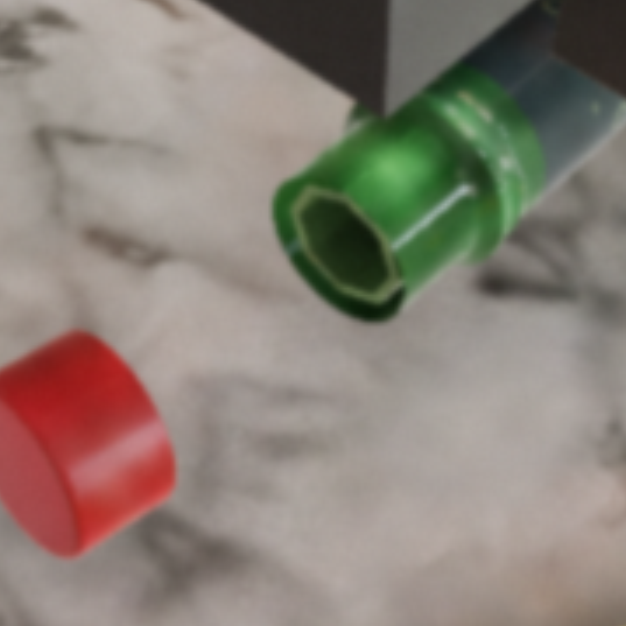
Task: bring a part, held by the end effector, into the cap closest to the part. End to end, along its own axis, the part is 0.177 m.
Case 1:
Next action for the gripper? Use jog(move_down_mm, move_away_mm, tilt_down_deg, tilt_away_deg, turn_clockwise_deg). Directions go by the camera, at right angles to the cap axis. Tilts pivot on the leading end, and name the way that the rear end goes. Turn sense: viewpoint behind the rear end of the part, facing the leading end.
jog(3.3, 5.0, 8, 0, 0)

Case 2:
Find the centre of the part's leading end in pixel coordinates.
[336, 250]

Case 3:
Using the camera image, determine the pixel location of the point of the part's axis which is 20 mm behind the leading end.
[433, 170]

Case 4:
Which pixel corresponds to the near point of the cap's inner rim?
[148, 396]

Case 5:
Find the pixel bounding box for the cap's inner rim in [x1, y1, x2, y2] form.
[58, 332, 174, 497]

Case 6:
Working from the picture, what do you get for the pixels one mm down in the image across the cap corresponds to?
8.4

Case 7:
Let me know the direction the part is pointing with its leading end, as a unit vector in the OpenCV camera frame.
[-0.66, 0.53, -0.53]

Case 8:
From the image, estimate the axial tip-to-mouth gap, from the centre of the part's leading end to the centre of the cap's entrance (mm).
35.6

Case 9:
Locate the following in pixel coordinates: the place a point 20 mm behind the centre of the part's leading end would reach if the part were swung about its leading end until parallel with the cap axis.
[445, 186]

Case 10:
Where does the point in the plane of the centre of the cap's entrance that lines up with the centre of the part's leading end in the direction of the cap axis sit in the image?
[115, 383]
